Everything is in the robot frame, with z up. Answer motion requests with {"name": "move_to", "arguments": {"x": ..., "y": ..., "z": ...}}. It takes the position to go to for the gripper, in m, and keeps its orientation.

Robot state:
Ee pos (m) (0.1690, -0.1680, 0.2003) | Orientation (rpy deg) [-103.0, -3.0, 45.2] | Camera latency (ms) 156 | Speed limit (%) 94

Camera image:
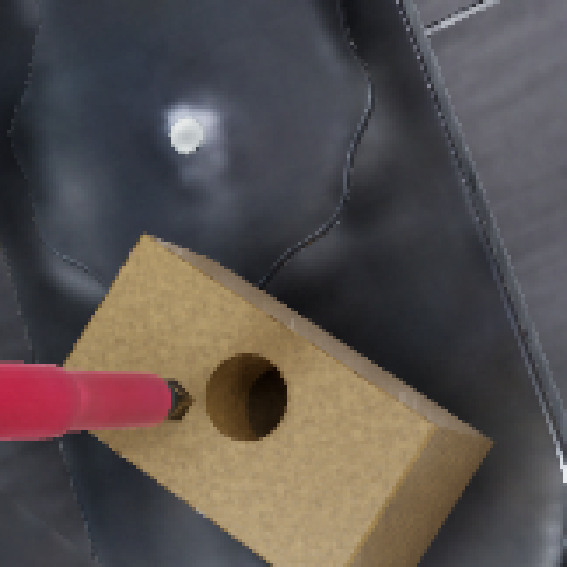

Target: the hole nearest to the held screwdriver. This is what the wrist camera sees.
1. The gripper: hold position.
{"name": "move_to", "arguments": {"x": 0.1690, "y": -0.1680, "z": 0.2003}}
